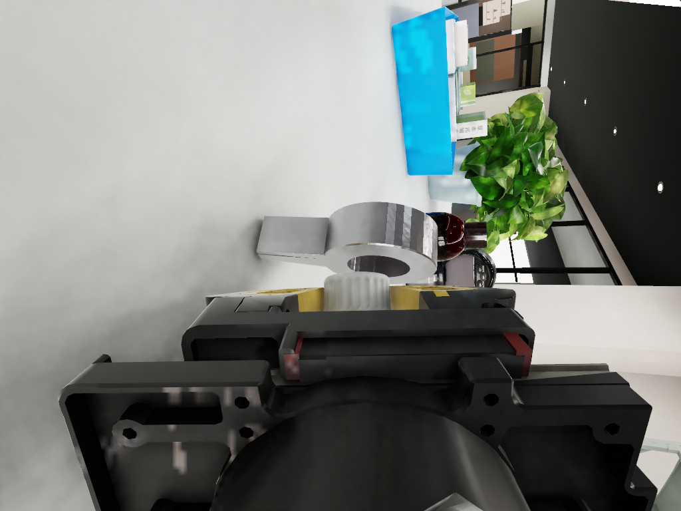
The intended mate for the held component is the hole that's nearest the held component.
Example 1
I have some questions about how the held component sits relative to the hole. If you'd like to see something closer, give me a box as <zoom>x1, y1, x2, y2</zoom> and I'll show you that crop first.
<zoom>260, 180, 440, 360</zoom>
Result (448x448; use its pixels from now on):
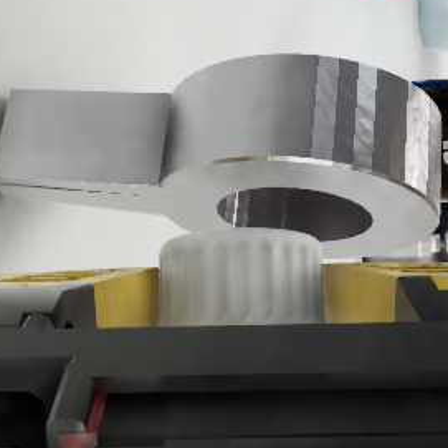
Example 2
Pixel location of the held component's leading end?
(240, 242)
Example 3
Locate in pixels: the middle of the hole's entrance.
(293, 216)
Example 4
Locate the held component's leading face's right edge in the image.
(320, 240)
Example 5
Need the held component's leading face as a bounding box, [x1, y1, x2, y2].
[160, 225, 321, 256]
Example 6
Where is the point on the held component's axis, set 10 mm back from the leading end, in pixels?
(241, 297)
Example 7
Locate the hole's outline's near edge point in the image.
(298, 188)
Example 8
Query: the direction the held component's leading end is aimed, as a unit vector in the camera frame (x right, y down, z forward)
[-0.02, -0.97, 0.25]
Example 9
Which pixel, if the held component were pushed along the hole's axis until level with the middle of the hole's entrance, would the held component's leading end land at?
(245, 190)
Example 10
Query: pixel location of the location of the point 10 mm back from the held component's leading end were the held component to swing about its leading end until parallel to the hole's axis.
(234, 296)
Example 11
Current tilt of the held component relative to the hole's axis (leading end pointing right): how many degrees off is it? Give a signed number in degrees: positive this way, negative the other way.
-7.6
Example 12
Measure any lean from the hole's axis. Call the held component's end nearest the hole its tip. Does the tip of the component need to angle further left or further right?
Further right
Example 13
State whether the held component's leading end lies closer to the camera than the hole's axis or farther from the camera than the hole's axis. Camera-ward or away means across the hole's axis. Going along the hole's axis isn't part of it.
closer
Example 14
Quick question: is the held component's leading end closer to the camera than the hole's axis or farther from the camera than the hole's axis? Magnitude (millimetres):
closer, 11.5 mm
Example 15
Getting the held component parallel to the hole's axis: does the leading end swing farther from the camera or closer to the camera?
farther
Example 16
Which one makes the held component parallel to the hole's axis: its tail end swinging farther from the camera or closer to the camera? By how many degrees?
closer, 7.3°
